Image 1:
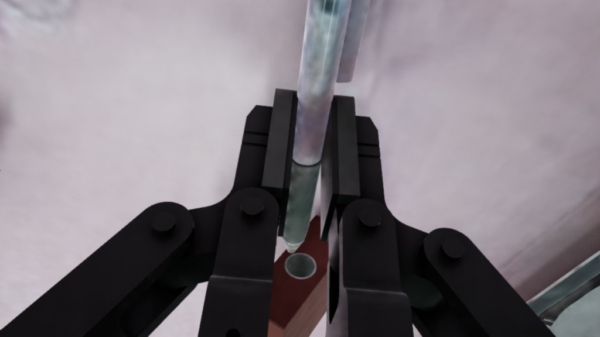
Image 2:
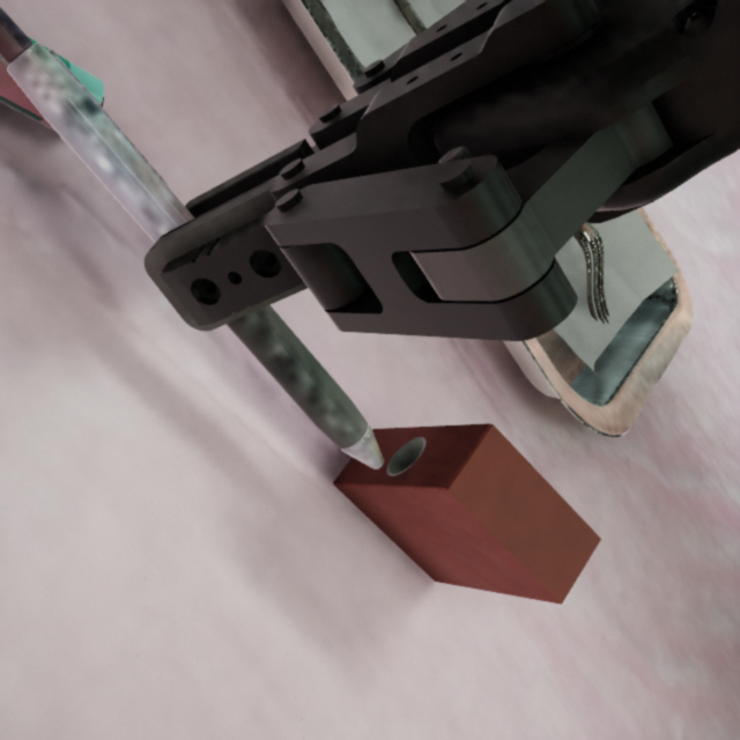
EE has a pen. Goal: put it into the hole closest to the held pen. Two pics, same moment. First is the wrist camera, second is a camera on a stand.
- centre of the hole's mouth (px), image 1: (300, 265)
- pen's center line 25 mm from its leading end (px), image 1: (297, 210)
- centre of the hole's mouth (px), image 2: (406, 456)
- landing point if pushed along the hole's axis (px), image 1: (290, 255)
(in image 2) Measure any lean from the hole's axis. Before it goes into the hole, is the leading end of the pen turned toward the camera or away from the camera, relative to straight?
away
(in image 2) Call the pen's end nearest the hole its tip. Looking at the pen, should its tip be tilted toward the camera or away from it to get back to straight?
toward
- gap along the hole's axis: 3.4 mm
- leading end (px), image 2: (379, 465)
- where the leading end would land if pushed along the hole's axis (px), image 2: (389, 474)
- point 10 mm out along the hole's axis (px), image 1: (302, 249)
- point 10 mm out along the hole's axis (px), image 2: (379, 429)
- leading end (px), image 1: (291, 250)
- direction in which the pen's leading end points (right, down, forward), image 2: [0.60, 0.72, 0.35]
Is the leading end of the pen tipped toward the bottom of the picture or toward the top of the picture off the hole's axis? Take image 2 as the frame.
down
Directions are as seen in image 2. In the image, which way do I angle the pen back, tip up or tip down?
Tip up
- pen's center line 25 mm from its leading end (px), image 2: (316, 392)
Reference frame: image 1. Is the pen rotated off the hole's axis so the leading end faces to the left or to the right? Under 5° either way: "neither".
neither
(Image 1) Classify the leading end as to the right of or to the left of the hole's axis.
left
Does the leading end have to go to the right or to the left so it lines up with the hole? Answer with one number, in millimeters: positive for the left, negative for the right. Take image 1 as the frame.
-4.5
